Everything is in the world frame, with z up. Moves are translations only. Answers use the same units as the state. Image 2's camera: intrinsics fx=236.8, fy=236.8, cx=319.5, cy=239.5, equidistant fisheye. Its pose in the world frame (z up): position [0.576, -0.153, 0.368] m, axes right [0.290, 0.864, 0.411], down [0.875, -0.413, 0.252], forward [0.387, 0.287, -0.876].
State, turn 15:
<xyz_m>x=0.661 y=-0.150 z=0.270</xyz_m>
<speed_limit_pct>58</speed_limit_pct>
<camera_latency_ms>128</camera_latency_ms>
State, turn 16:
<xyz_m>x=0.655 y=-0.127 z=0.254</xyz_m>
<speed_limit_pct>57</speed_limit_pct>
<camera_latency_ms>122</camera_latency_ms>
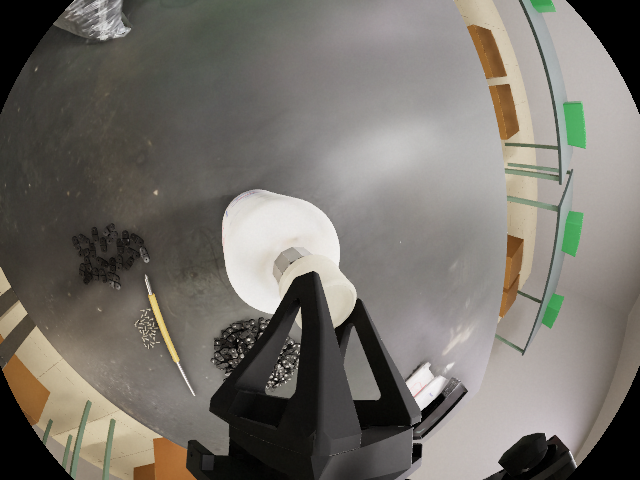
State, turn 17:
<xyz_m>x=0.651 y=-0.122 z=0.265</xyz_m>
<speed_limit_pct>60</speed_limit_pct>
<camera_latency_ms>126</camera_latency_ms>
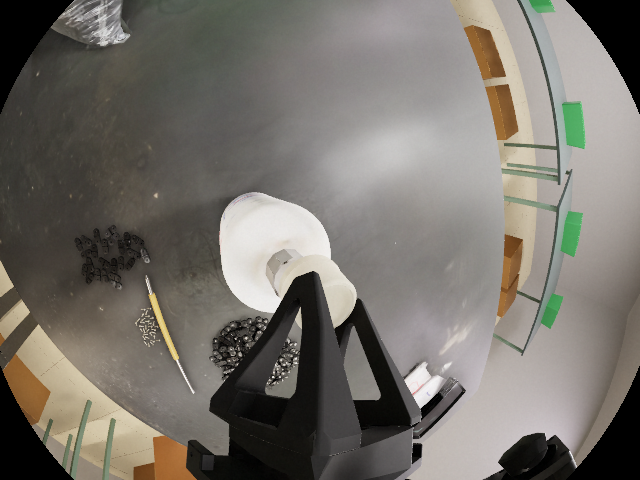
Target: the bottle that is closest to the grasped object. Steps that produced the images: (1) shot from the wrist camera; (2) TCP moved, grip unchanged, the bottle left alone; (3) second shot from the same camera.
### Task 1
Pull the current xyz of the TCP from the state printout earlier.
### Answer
x=0.651 y=-0.122 z=0.265
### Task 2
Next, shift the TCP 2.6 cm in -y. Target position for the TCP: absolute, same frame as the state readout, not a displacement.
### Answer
x=0.651 y=-0.148 z=0.265
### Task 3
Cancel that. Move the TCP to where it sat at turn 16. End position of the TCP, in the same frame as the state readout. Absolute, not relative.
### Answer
x=0.655 y=-0.127 z=0.254
